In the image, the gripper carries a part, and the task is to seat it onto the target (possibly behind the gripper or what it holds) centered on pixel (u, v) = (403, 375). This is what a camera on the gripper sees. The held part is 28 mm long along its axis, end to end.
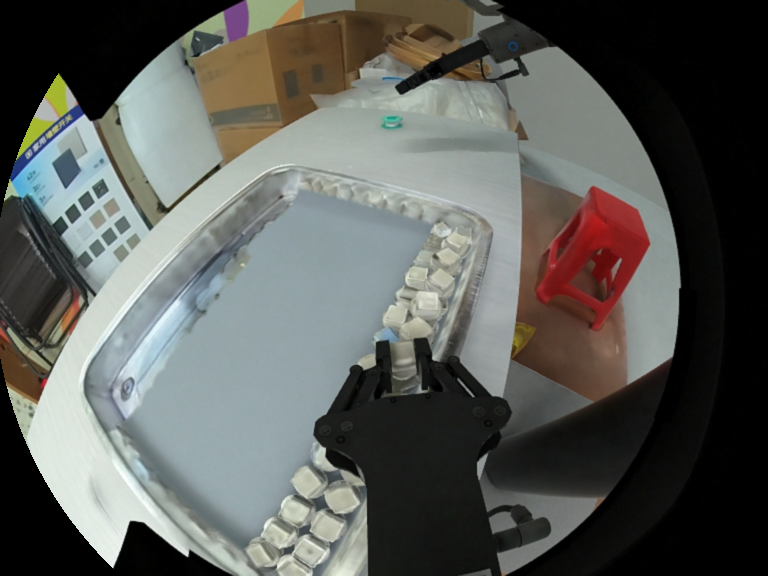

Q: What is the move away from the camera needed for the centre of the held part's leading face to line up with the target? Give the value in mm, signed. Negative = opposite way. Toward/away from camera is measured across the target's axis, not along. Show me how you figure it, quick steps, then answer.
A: Leading end at [401, 368], target at [403, 375]
Gap along the axis ≈ 10.2 mm
Pushed straight on, it lands at [401, 372]
Its miss has a component of 2.8 px farther from the camera
Scale that way ≈ 1.21 px/mm
Offset = 2.8 / 1.21 = 2.3 mm
Final answer: -2.3
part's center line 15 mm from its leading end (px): [402, 360]
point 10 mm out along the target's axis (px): [403, 371]
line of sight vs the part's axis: 21 deg
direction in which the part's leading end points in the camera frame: [0.04, 0.62, 0.78]
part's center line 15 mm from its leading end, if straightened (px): [402, 360]
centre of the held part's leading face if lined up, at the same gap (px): [403, 371]
